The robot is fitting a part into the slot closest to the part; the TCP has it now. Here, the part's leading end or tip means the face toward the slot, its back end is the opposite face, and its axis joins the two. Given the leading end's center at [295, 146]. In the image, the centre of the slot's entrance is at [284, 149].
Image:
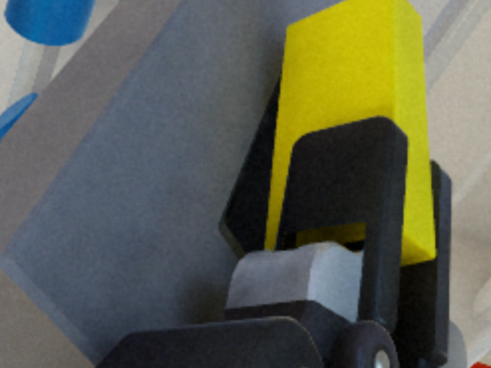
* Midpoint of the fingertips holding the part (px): [373, 157]
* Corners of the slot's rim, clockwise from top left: [295, 41], [326, 99], [269, 287], [222, 220]
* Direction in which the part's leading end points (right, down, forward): [-0.85, 0.32, 0.42]
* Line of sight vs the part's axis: 58 deg
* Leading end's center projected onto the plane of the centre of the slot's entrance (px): [270, 153]
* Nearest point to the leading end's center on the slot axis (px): [308, 142]
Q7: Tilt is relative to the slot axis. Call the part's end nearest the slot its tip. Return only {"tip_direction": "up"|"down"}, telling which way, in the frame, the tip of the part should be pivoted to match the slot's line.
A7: {"tip_direction": "up"}
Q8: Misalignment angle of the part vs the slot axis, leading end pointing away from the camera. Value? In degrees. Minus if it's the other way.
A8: +6
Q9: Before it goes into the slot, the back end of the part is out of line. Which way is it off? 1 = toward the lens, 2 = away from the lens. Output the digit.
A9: 1
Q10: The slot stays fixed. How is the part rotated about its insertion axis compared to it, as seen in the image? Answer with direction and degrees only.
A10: counterclockwise 19 degrees
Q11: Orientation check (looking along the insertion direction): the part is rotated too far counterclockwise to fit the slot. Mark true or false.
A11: True
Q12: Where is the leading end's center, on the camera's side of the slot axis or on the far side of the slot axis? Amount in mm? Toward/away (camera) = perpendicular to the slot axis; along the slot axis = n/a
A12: Camera's side, 7.0 mm
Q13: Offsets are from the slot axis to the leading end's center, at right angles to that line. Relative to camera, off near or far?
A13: Near
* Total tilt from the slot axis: 8 deg
